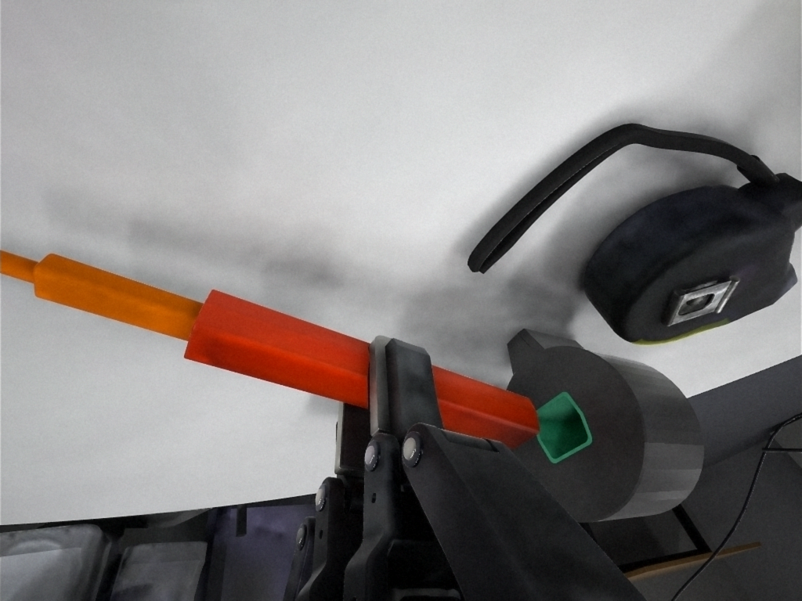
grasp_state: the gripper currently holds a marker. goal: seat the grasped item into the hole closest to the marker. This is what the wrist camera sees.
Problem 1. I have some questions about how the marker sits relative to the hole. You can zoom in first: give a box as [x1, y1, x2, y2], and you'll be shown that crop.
[410, 290, 640, 520]
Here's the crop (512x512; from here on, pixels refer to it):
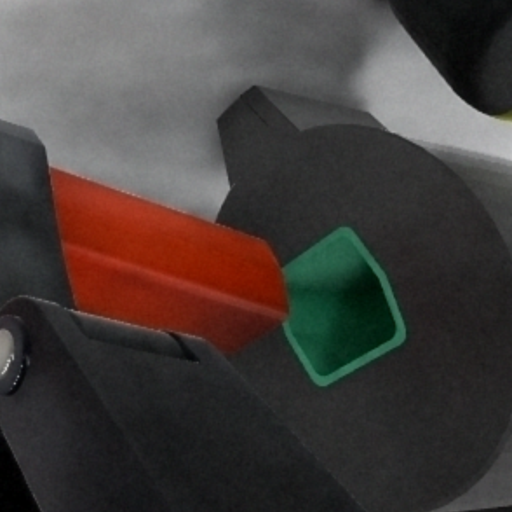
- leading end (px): (247, 296)
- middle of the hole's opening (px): (332, 305)
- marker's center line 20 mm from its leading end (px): (168, 272)
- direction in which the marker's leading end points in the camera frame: [0.86, 0.35, 0.36]
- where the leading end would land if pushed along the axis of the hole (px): (309, 301)
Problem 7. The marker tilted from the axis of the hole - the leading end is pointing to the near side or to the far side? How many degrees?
3 degrees to the near side
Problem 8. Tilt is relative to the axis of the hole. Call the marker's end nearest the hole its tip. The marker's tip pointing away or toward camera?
toward
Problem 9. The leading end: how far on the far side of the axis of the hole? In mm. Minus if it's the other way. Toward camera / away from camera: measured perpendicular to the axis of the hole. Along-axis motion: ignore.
5.6
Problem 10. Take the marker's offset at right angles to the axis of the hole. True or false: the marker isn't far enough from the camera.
False
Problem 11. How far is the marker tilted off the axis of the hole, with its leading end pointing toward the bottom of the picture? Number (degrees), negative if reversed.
10
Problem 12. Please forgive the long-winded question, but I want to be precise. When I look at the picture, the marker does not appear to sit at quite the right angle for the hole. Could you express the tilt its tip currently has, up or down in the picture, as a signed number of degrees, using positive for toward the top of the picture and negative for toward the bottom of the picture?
-10°
